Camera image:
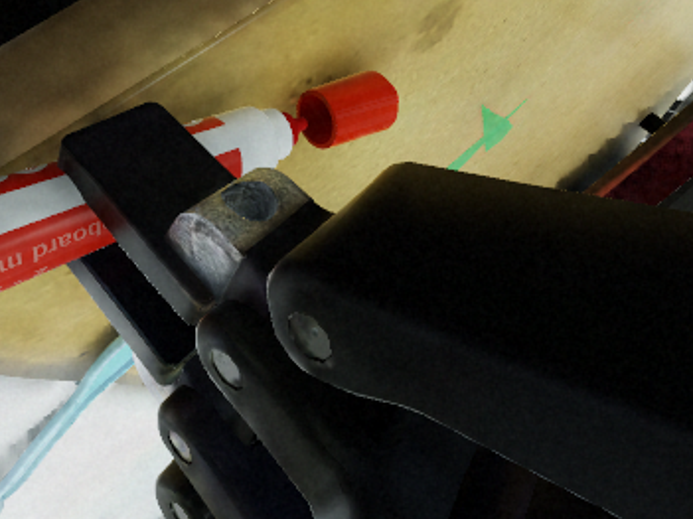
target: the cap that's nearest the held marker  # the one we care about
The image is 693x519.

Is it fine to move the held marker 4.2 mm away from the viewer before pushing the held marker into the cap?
Not yet. Tilt the held marker's tail end 6.7° away from the viewer, pivoting on its leading end. Then make that move, and guide it straight in.
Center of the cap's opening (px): [315, 119]
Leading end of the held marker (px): [302, 123]
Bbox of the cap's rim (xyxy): [299, 95, 332, 144]
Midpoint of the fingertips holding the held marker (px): [97, 167]
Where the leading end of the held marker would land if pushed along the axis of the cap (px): [324, 116]
